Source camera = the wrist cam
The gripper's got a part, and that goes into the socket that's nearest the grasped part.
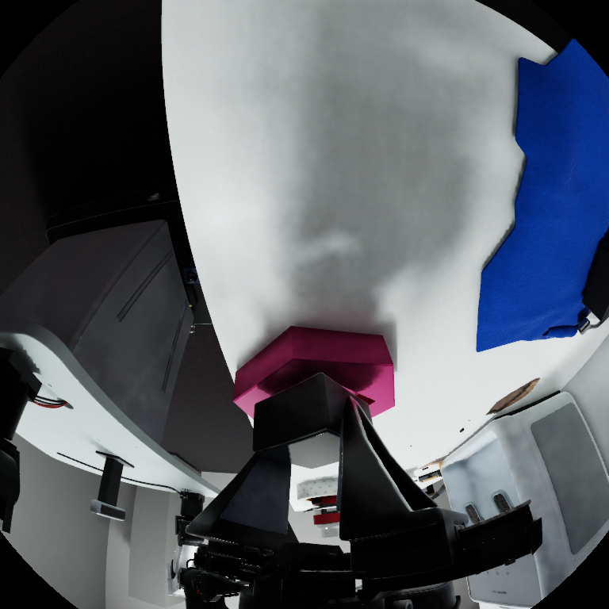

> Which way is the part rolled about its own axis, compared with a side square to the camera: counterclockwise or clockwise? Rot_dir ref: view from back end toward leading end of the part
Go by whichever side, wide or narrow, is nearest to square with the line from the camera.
Counterclockwise
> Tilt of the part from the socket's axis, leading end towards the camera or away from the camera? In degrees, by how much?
Away, 1°
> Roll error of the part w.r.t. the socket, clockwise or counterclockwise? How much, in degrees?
Clockwise, 8°
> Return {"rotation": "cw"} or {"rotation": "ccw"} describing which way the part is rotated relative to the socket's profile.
{"rotation": "cw"}
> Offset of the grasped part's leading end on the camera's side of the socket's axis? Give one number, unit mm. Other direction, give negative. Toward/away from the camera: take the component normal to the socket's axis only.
21.2
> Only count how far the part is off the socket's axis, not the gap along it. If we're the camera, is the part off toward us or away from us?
toward us
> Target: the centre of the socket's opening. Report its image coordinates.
(321, 407)
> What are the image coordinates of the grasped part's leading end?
(313, 404)
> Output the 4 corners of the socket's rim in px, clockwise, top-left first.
(263, 410), (320, 376), (376, 401), (321, 428)
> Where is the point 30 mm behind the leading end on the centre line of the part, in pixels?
(317, 452)
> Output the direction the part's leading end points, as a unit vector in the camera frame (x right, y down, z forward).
[-0.06, -0.63, 0.77]
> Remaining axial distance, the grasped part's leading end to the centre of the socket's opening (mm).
8.1 mm
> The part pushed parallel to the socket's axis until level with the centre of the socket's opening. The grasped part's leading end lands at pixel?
(312, 392)
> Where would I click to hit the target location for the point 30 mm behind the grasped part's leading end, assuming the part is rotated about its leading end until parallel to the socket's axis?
(318, 452)
